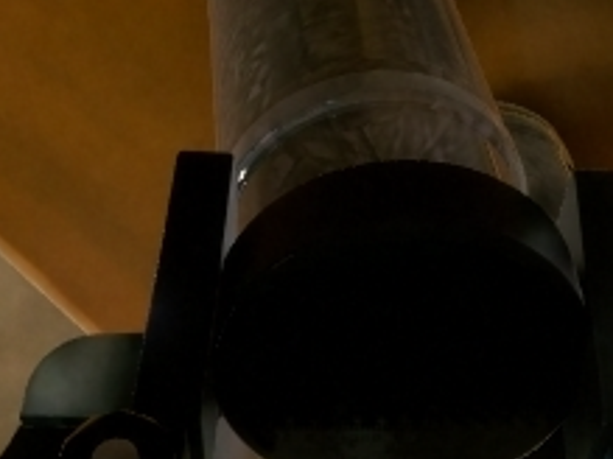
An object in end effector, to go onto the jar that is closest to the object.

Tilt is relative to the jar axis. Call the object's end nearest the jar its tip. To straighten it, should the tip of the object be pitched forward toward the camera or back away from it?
The tip should be pitched forward toward the camera.
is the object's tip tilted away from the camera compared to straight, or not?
yes
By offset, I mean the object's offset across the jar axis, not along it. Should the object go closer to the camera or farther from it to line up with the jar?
Farther
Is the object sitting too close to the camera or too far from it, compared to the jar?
Too close
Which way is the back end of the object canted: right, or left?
It's canted left.
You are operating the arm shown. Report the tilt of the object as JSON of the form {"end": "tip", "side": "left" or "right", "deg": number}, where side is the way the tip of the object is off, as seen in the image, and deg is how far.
{"end": "tip", "side": "right", "deg": 5}
